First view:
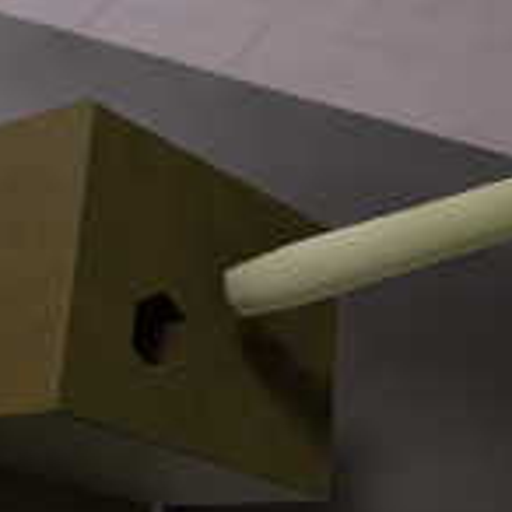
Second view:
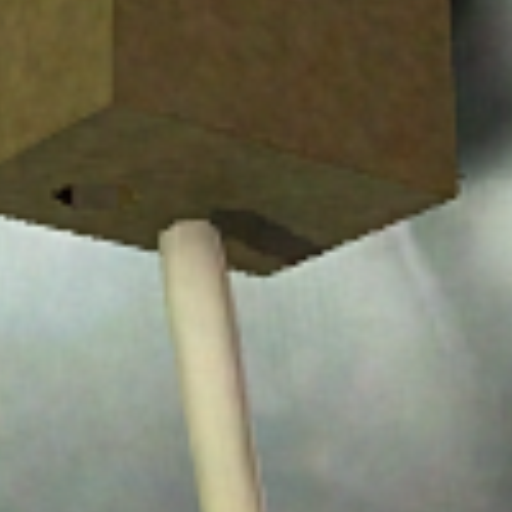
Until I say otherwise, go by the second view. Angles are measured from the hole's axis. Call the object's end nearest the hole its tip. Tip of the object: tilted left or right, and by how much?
Left by 8°
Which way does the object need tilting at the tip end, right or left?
Right
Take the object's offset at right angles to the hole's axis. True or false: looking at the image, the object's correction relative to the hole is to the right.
False
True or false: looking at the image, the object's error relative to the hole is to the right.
True
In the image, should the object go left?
Yes
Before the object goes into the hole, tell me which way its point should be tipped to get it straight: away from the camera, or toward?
Toward
